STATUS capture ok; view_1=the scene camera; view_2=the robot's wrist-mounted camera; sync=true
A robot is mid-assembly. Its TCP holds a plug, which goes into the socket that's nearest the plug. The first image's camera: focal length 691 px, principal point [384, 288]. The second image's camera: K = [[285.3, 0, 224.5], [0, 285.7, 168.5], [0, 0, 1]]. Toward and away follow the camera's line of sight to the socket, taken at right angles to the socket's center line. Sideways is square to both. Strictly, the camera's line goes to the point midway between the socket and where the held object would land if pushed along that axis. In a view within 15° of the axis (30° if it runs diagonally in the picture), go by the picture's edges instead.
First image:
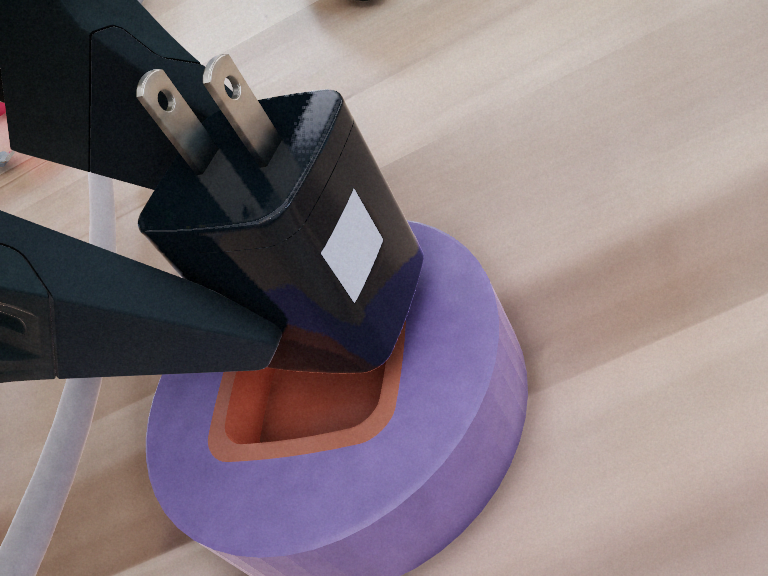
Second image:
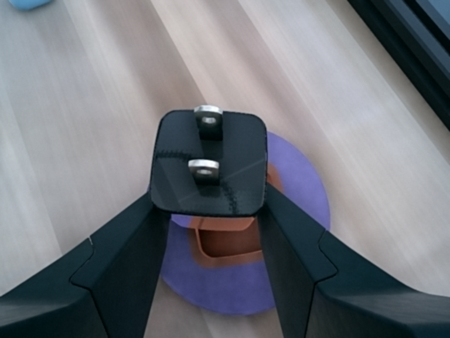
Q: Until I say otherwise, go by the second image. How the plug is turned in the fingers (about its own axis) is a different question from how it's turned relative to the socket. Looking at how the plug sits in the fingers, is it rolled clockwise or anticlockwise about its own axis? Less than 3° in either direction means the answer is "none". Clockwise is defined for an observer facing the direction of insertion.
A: Clockwise
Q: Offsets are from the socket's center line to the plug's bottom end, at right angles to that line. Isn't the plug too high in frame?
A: Yes
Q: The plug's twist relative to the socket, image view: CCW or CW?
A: CW
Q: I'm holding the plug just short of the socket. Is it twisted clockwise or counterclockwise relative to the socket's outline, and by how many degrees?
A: Clockwise, 13.2 degrees.
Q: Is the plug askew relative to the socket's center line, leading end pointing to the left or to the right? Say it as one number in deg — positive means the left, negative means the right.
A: -0.2
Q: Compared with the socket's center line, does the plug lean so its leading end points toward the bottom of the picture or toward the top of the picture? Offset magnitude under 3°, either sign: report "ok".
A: ok
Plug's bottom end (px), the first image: [341, 306]
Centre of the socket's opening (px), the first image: [308, 358]
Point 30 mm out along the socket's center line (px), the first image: [222, 259]
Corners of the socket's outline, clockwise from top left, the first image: [254, 306], [395, 274], [379, 426], [215, 449]
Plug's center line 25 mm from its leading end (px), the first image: [279, 216]
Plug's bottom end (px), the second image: [214, 191]
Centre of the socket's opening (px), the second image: [236, 211]
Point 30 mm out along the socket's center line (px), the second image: [240, 198]
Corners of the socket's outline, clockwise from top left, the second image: [188, 178], [269, 165], [287, 247], [199, 262]
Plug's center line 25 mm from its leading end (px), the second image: [211, 173]
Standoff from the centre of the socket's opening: 5 mm
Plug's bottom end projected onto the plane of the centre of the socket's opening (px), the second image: [215, 193]
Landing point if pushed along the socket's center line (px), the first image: [353, 321]
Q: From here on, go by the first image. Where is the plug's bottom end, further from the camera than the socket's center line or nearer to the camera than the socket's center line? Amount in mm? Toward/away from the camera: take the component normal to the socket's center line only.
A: 1 mm further
